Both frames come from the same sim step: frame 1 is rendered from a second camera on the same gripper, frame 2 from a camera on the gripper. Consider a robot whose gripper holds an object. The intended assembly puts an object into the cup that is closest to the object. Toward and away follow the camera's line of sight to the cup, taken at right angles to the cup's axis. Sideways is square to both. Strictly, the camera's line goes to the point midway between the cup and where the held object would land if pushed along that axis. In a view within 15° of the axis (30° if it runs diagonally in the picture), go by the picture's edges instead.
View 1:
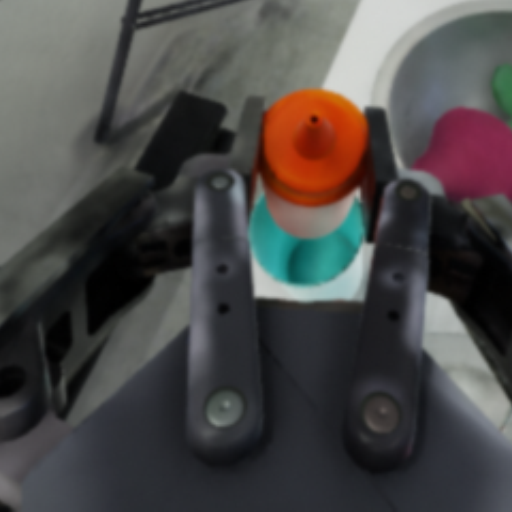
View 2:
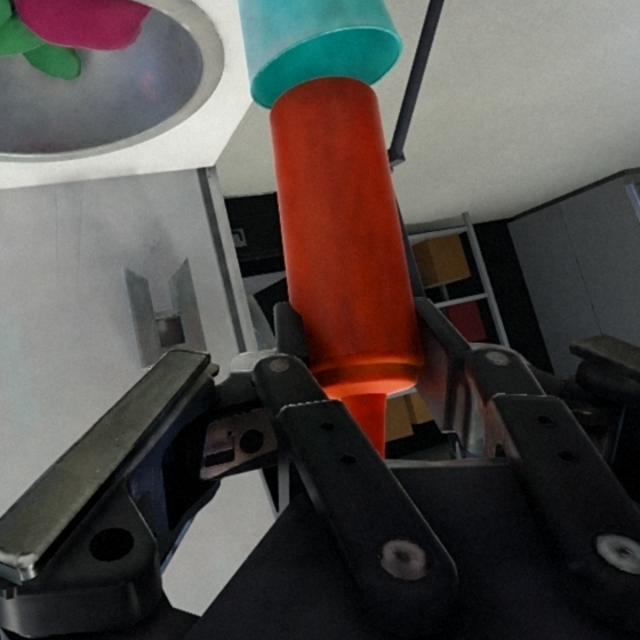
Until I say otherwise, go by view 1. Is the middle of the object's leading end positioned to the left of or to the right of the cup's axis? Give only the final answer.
Right
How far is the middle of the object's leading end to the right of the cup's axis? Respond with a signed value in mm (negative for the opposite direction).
5.4
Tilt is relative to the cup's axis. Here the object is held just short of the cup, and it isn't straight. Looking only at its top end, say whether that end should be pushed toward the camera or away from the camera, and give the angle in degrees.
Away from the camera, 13.5°
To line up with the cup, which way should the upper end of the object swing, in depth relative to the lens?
Away from the lens
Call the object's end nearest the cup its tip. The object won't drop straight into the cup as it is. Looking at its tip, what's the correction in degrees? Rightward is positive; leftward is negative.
+3.7°
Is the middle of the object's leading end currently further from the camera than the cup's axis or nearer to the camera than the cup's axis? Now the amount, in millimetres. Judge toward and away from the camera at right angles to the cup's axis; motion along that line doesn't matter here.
9.1 mm further
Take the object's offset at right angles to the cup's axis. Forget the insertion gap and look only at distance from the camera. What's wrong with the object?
Too far from the camera.
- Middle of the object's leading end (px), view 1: x=309, y=194
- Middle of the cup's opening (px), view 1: x=306, y=225
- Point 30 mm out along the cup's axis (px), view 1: x=296, y=198
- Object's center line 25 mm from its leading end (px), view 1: x=310, y=182
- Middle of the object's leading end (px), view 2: x=322, y=109
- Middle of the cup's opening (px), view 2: x=325, y=74
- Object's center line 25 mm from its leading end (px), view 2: x=331, y=176
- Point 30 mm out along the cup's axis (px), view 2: x=349, y=163
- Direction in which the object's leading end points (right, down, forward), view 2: [-0.06, -0.93, 0.35]
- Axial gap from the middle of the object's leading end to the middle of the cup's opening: 6.8 mm
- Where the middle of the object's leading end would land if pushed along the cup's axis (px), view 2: x=317, y=91
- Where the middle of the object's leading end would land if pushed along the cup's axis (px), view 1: x=311, y=200
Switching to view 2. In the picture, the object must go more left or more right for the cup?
More right
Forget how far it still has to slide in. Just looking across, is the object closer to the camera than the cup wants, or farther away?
farther away
